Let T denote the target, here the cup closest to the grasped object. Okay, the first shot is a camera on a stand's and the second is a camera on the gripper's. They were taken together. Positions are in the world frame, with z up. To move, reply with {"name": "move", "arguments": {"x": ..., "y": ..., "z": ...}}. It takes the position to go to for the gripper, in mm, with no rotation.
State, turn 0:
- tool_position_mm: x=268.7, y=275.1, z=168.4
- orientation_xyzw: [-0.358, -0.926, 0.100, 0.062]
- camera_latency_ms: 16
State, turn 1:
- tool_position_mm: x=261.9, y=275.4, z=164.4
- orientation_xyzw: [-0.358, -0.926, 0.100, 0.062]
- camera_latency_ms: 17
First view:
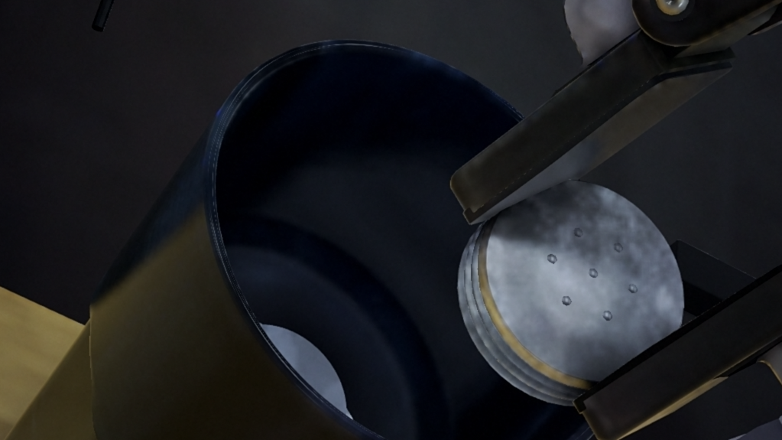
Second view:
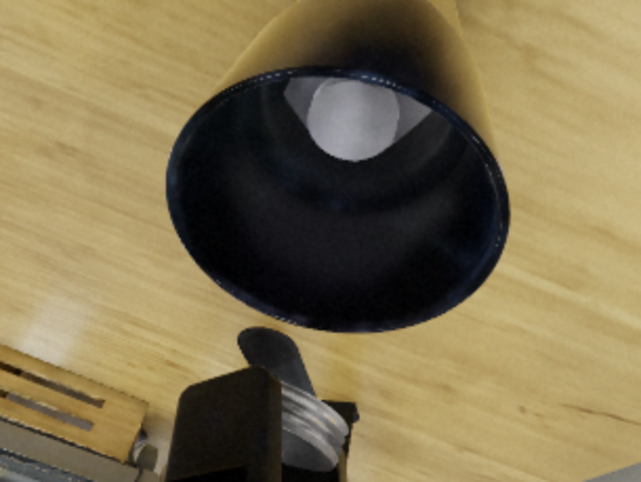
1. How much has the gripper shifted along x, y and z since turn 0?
x=-6.8, y=0.3, z=-4.0
